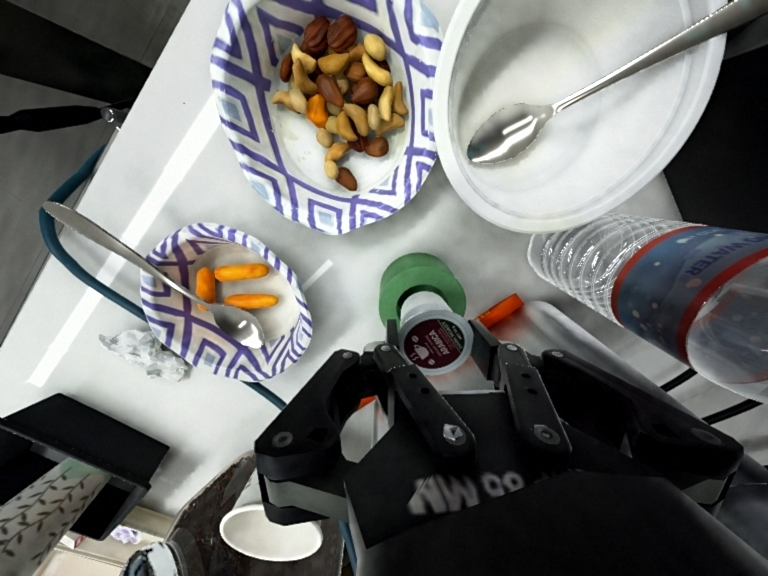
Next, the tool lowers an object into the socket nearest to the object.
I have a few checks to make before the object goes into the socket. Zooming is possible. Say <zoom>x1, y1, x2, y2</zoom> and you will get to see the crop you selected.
<zoom>370, 270, 490, 390</zoom>
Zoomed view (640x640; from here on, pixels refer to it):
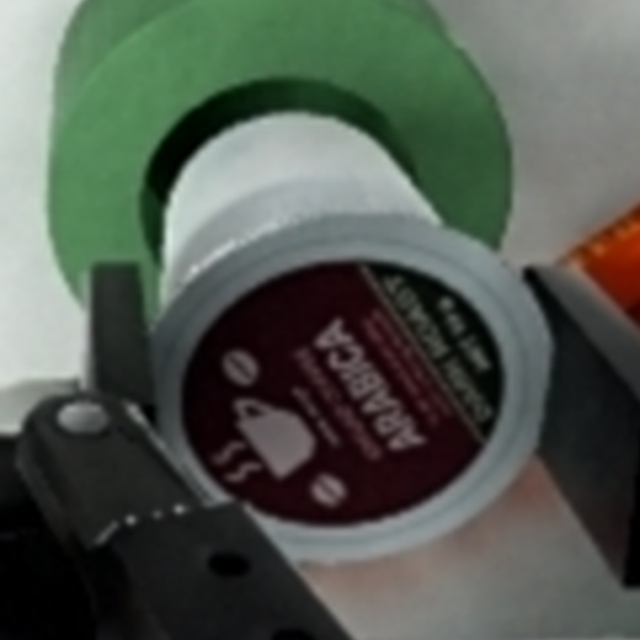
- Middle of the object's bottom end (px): (285, 220)
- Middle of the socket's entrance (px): (278, 204)
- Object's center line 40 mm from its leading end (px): (333, 376)
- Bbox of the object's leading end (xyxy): [165, 110, 407, 322]
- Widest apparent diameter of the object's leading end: 243 px
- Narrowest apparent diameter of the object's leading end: 210 px
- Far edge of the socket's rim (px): (310, 318)
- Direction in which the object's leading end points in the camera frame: [0.00, -0.39, 0.92]
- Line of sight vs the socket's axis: 29°
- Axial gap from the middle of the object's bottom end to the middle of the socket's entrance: 9.1 mm
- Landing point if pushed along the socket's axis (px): (278, 192)
